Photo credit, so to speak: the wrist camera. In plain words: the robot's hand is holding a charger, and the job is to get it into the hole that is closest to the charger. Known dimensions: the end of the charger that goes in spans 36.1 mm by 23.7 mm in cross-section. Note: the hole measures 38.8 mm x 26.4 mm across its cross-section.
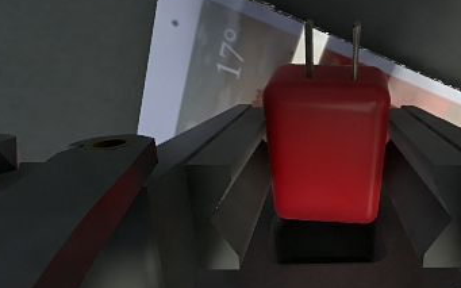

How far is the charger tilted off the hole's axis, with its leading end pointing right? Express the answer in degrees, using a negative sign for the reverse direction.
0.2

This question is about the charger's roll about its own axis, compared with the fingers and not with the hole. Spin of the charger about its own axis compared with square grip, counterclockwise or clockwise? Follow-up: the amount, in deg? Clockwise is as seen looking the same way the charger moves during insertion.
clockwise, 6.2 degrees

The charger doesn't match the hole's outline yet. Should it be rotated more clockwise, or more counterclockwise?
It should be rotated more counterclockwise.

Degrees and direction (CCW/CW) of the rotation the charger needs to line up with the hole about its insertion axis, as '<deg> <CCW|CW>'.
6.4 CCW

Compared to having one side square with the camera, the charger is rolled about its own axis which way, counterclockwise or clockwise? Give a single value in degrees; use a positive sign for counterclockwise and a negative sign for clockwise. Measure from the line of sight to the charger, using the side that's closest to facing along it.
-5.5

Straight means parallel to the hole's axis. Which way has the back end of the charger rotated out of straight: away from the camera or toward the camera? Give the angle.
Toward the camera, 6.6°

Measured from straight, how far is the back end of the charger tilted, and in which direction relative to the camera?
6.6°, toward the camera

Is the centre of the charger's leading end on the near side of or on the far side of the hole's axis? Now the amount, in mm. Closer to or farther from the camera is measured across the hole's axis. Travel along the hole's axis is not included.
far side, 12.3 mm

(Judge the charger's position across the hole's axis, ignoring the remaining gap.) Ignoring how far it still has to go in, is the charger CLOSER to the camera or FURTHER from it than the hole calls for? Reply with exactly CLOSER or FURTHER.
FURTHER
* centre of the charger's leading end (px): (327, 203)
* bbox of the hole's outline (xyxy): [262, 209, 389, 264]
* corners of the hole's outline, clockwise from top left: (273, 211), (376, 209), (389, 262), (262, 264)
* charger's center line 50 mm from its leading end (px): (326, 72)
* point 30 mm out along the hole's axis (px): (325, 156)
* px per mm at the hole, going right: 2.9
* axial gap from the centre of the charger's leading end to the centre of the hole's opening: 3.8 mm
